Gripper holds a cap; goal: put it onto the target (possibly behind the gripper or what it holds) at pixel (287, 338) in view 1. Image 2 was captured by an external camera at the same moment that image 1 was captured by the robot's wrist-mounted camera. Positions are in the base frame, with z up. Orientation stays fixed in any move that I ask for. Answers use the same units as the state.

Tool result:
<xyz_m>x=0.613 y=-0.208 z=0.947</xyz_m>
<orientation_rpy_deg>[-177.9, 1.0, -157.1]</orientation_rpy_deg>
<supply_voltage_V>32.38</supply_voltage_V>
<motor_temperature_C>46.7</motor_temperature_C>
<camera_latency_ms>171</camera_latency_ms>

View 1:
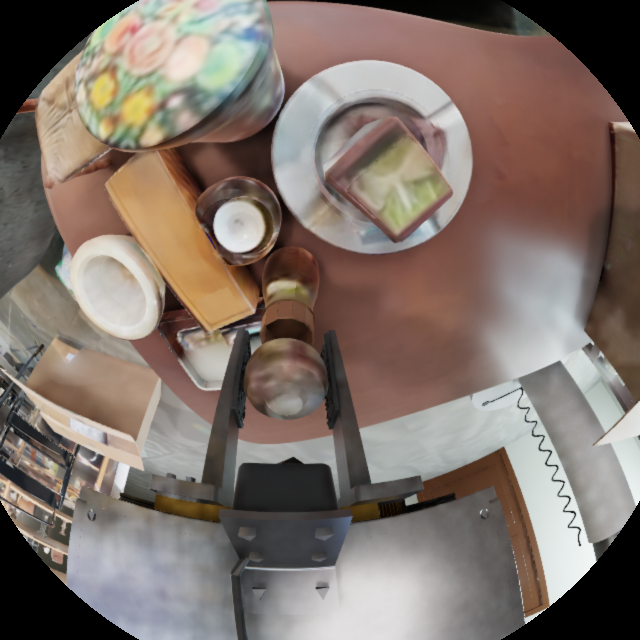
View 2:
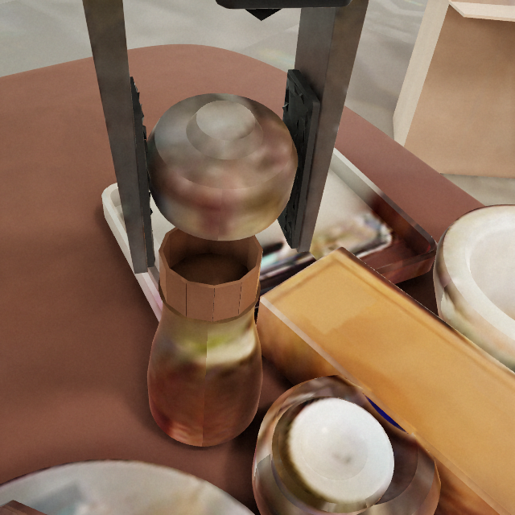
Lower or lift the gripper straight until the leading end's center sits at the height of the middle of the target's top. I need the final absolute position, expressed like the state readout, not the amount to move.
x=0.613 y=-0.208 z=0.913
